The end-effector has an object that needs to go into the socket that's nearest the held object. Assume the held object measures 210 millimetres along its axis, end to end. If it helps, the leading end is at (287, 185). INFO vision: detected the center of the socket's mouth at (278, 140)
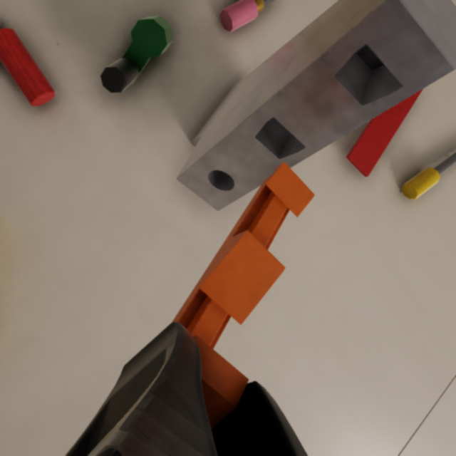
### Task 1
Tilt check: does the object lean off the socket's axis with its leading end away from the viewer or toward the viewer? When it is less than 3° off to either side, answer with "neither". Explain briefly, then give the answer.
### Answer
Leading end at (287, 185)
50 mm back along its center line: (238, 269)
If it were straight, that would be at (251, 280)
The difference has a component of 4.1 px toward the viewer
At about 1.23 px/mm, that's 4.1 / 1.23 = 3.3 mm
Its back end leans asin(3.3 / 50) = 4° that way, so its leading end points away from the viewer
Answer: Away
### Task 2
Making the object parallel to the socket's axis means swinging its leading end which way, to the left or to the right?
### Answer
Left
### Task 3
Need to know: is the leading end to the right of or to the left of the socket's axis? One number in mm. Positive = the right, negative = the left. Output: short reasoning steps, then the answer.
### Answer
Leading end at (287, 185), socket at (278, 140)
Gap along the axis ≈ 25.4 mm
Pushed straight in, it lands at (302, 147)
Its miss has a component of 24.7 px to the right
Scale that way ≈ 2.09 px/mm
Offset = 24.7 / 2.09 = 11.8 mm
Answer: 11.8
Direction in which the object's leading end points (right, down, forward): [0.45, -0.68, 0.58]
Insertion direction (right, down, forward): [0.35, -0.77, 0.53]
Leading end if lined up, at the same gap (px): (262, 177)
